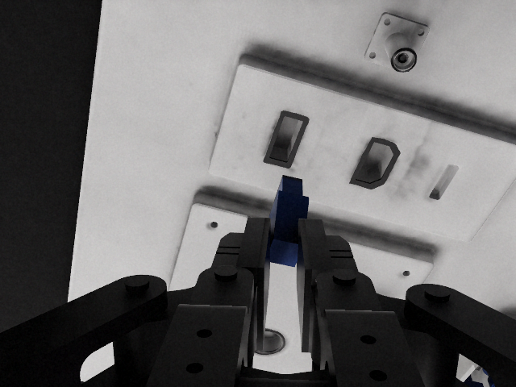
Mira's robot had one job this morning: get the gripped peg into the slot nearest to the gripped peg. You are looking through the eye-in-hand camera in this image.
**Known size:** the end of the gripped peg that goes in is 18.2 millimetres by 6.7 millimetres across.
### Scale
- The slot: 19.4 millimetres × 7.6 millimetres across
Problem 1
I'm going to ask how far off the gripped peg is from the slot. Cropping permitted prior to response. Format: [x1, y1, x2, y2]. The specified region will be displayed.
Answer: [180, 70, 390, 280]
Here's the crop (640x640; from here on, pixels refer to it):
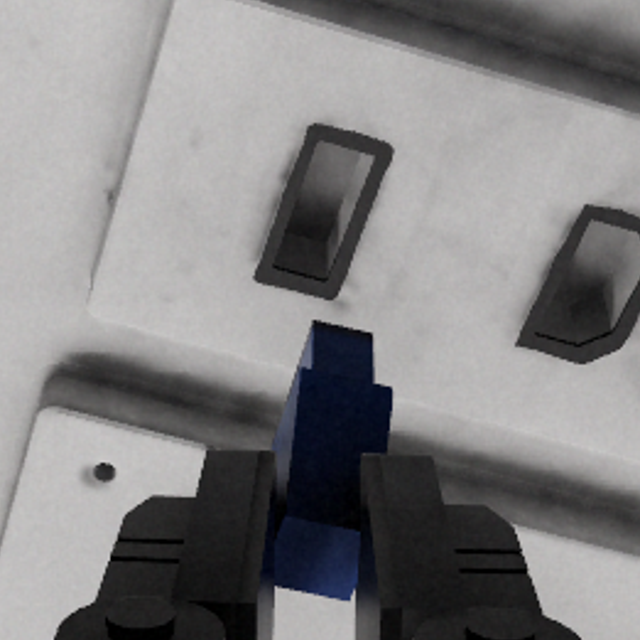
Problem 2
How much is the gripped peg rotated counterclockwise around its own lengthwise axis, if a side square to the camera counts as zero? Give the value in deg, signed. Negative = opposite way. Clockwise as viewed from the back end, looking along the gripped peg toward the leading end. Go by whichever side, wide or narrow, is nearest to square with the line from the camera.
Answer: -14
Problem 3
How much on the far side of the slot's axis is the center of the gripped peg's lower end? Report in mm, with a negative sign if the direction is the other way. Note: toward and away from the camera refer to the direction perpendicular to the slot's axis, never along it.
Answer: +3
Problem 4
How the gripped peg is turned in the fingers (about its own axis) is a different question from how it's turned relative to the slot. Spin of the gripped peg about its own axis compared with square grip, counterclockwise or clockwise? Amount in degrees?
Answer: 14° clockwise
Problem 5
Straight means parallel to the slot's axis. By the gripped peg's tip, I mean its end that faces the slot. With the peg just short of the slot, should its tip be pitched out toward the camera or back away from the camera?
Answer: Back away from the camera
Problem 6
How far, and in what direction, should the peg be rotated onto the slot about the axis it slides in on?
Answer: 3 degrees clockwise
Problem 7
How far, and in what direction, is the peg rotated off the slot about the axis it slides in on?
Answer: 3 degrees counterclockwise
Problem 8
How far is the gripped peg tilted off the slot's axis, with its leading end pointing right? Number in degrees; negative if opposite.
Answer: +1
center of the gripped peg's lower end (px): (320, 390)
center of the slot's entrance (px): (322, 213)
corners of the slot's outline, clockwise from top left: (317, 139), (377, 156), (327, 283), (270, 268)
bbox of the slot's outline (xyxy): [270, 139, 377, 283]
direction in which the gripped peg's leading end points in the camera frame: [0.05, -0.63, 0.78]
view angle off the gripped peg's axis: 39°
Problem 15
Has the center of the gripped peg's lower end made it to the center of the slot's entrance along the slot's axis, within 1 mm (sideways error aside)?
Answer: no
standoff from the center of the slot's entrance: 33 mm
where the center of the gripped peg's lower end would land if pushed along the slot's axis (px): (321, 234)
